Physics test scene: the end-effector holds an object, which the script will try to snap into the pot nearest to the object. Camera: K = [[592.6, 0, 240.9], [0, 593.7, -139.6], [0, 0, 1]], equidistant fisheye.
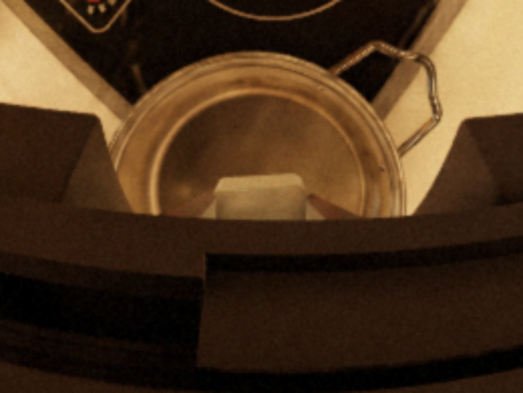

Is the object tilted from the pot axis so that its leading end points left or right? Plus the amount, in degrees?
left, 7°
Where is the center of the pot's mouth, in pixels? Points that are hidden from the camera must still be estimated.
(246, 206)
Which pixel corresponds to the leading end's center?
(262, 213)
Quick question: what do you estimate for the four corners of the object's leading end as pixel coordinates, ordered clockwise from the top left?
(217, 177), (300, 171), (306, 248), (224, 253)
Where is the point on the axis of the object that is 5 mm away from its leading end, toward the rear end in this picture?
(261, 217)
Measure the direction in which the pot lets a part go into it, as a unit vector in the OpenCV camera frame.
[0.16, 0.38, 0.91]
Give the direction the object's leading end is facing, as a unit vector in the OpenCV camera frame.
[0.04, 0.36, 0.93]
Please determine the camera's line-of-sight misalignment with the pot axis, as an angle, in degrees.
14°
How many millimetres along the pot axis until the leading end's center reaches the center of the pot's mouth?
Can't tell exactly when looking along the axis: about 3 to 24 mm. A side view would settle it.
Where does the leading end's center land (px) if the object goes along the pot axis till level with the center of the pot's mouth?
(267, 206)
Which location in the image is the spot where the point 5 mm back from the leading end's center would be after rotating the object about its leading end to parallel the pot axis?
(259, 216)
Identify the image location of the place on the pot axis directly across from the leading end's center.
(239, 213)
